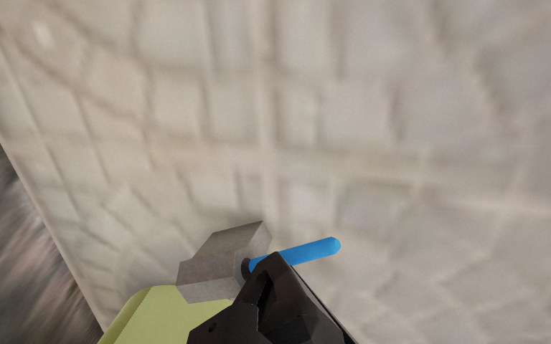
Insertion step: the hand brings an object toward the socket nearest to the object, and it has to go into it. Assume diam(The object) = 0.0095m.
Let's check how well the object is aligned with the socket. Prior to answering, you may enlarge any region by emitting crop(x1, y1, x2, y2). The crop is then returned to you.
crop(230, 210, 340, 320)
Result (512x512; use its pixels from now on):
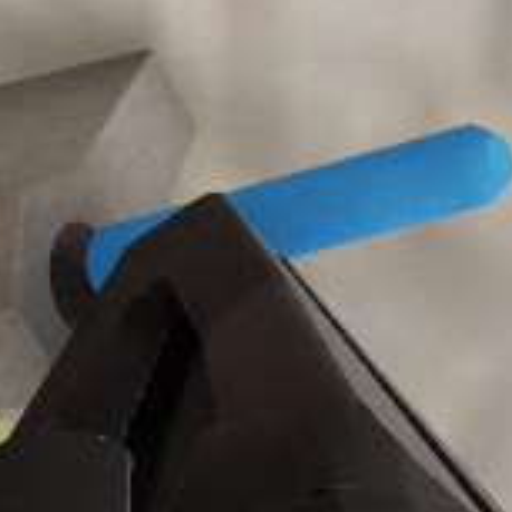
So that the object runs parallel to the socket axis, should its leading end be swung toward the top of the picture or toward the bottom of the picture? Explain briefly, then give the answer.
Leading end at (109, 266)
50 mm back along its center line: (450, 172)
If it were straight, that would be at (490, 199)
The difference has a component of 33.0 px toward the top of the picture
At about 9.62 px/mm, that's 33.0 / 9.62 = 3.4 mm
Its tail end leans asin(3.4 / 50) = 4° that way, so its leading end points toward the bottom of the picture
So: Up
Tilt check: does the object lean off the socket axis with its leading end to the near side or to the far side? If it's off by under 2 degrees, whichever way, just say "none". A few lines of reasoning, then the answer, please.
Leading end at (109, 266)
50 mm back along its center line: (450, 172)
If it were straight, that would be at (490, 199)
The difference has a component of 27.0 px to the near side
At about 3.33 px/mm, that's 27.0 / 3.33 = 8.1 mm
Its tail end leans asin(8.1 / 50) = 9° that way, so its leading end points to the far side
So: Far side
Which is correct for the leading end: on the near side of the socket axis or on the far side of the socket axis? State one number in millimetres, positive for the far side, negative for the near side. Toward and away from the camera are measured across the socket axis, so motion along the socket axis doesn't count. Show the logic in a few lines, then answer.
Leading end at (109, 266), socket at (82, 277)
Gap along the axis ≈ 1.9 mm
Pushed straight in, it lands at (96, 268)
Its miss has a component of 14.8 px to the far side
Scale that way ≈ 4.63 px/mm
Offset = 14.8 / 4.63 = 3.2 mm
So: +3.2
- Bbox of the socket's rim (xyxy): [49, 221, 114, 335]
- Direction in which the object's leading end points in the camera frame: [-0.75, 0.35, 0.56]
